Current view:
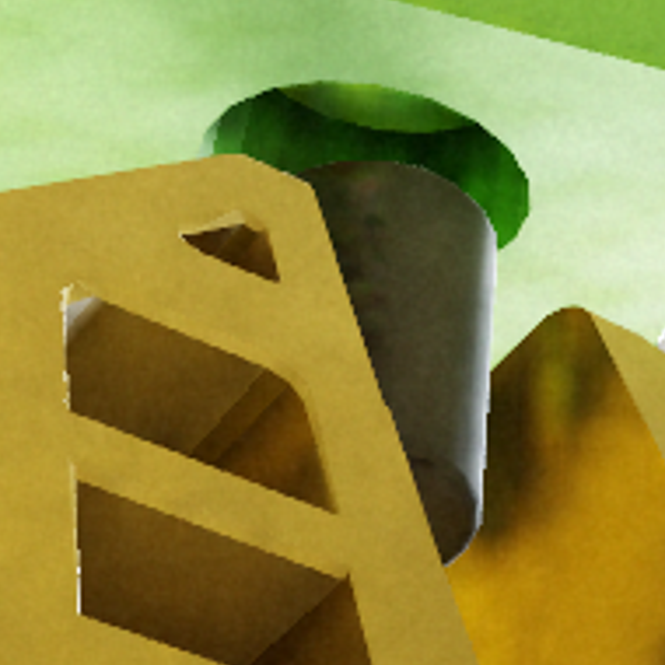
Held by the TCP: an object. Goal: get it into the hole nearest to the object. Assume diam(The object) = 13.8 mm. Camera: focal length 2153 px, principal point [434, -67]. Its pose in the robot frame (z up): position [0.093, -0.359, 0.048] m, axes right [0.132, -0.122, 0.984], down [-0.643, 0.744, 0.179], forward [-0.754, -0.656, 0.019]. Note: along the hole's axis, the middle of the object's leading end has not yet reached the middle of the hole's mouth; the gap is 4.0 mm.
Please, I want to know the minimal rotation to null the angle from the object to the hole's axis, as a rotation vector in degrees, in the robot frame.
[-4, 0, 9]
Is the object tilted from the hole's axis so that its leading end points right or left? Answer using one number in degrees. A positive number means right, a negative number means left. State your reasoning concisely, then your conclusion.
Leading end at [370, 241]
10 mm back along its center line: [361, 388]
If it were straight, that would be at [343, 402]
The difference has a component of 15.0 px right
At about 19.32 px/mm, that's 15.0 / 19.32 = 0.8 mm
Its rear end leans asin(0.8 / 10) = 5° that way, so its leading end points left
So: -5
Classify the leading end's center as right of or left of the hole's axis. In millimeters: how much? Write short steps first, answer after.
Leading end at [370, 241], hole at [363, 185]
Gap along the axis ≈ 4.0 mm
Pushed straight in, it lands at [380, 181]
Its miss has a component of 16.8 px right
Scale that way ≈ 17.73 px/mm
Offset = 16.8 / 17.73 = 0.9 mm
So: right, 0.9 mm
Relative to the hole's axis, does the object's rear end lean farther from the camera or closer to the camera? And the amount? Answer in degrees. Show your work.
Leading end at [370, 241]
10 mm back along its center line: [361, 388]
If it were straight, that would be at [343, 402]
The difference has a component of 14.3 px closer to the camera
At about 9.5 px/mm, that's 14.3 / 9.5 = 1.5 mm
Its rear end leans asin(1.5 / 10) = 9° that way, so its leading end points farther from the camera
So: closer, 9 degrees
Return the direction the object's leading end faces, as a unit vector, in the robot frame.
[-0.15, -0.99, -0.08]
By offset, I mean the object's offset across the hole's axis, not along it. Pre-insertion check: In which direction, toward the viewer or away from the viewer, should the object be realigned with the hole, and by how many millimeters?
Away from the viewer, 0.6 mm
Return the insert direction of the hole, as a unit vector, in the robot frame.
[0.00, -1.00, 0.00]
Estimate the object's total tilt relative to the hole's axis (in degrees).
10 degrees
